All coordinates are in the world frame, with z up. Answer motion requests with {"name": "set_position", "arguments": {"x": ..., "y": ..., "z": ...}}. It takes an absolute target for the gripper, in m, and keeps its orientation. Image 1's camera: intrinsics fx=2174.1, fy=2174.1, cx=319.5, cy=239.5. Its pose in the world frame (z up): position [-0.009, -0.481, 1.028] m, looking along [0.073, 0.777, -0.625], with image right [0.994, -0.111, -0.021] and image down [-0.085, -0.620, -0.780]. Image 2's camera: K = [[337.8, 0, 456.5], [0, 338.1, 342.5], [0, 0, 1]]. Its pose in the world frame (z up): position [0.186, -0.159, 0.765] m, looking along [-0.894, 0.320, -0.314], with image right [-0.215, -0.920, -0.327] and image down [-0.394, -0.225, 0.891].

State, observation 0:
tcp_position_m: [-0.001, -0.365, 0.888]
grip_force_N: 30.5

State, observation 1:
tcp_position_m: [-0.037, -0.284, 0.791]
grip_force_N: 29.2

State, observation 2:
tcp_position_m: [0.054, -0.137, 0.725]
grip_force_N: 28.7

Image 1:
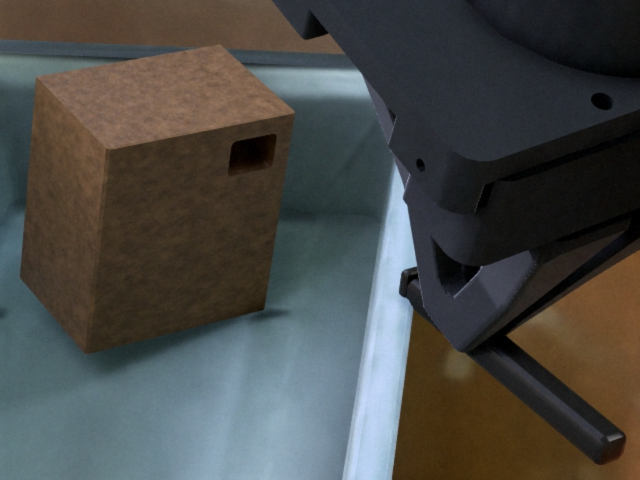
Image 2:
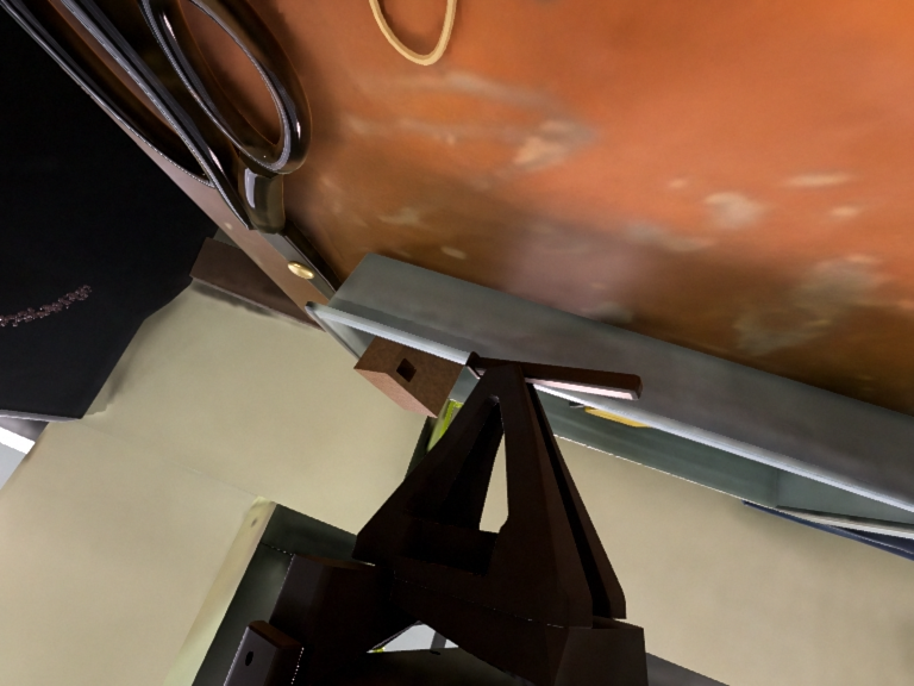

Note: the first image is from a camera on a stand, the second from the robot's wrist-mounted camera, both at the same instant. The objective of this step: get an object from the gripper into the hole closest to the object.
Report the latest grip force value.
28.7 N
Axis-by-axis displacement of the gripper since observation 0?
[0.055, 0.228, -0.163]
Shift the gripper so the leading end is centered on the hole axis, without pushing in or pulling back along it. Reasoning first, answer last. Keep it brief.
Now at [0.054, -0.137, 0.725]
Move by [-0.008, -0.004, 0.004]
x: 0.054 - 0.008 = 0.046
y: -0.137 - 0.004 = -0.141
z: 0.725 + 0.004 = 0.729
Answer: {"name": "set_position", "arguments": {"x": 0.046, "y": -0.141, "z": 0.729}}
